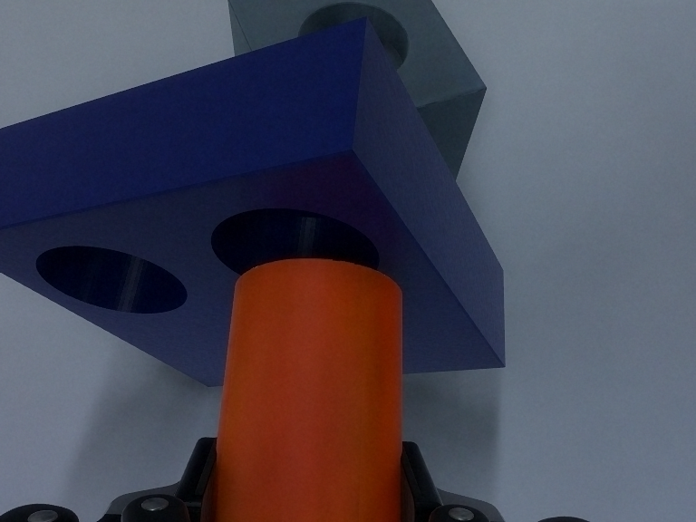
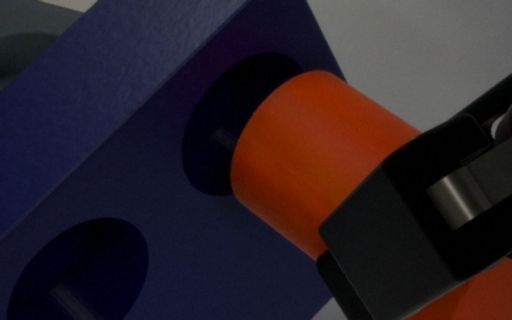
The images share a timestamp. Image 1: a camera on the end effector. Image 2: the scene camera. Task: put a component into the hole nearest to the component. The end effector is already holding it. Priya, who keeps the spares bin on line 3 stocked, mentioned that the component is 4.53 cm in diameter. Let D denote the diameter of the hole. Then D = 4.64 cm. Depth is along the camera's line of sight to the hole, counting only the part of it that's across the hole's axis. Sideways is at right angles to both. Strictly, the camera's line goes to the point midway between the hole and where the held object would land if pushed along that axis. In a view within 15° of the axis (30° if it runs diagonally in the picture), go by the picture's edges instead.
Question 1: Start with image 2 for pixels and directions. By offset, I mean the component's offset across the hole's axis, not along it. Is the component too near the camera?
No
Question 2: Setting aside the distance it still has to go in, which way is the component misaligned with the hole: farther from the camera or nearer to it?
Farther
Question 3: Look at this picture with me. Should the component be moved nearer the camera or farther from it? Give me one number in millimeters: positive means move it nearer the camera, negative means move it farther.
+7.3 mm
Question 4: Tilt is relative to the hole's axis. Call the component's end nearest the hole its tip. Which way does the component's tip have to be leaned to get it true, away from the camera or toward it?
Away
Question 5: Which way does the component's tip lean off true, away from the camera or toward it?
Toward
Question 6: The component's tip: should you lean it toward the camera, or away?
away
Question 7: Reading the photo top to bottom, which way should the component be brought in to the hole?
Toward the bottom
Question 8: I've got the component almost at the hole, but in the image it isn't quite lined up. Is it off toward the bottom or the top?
top
